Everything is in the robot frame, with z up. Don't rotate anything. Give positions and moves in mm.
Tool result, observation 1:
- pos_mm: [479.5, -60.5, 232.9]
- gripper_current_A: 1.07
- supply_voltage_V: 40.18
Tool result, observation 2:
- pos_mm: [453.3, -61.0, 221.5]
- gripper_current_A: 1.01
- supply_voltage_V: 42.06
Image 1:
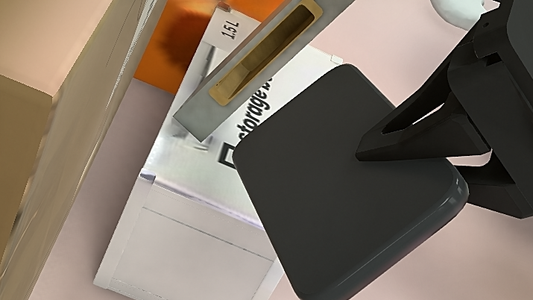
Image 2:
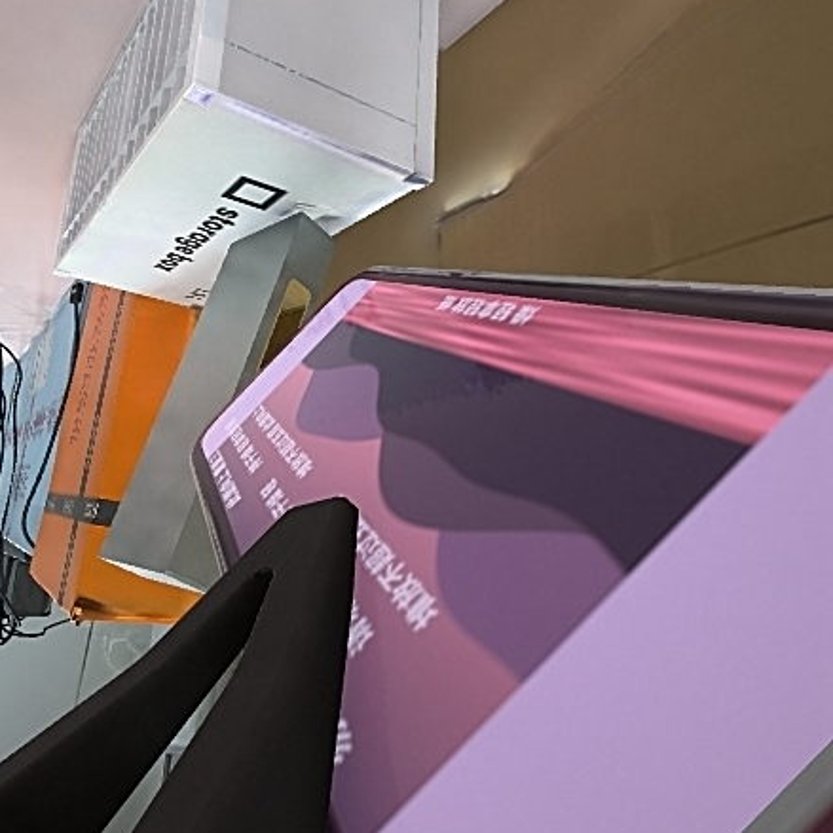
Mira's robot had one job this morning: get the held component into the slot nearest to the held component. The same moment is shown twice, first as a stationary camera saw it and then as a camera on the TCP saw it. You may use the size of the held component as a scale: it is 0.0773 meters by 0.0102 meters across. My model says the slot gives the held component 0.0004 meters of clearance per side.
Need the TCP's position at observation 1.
[479.5, -60.5, 232.9]

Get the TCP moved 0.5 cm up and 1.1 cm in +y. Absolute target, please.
[453.3, -50.0, 226.5]
